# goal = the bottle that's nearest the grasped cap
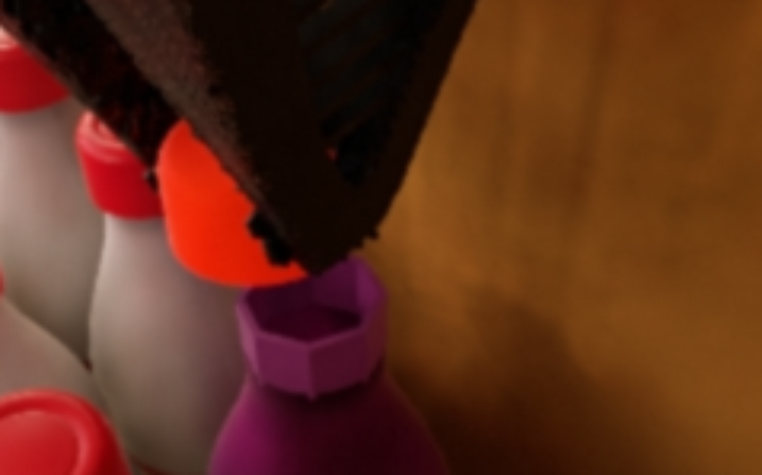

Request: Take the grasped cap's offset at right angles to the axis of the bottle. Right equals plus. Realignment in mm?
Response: 6.4 mm
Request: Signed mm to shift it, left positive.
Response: -6.4 mm
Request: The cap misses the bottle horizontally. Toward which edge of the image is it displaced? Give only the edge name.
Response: left
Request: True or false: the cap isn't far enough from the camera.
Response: False
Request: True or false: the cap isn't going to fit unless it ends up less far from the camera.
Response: True
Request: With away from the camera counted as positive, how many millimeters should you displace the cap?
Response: -4.1 mm
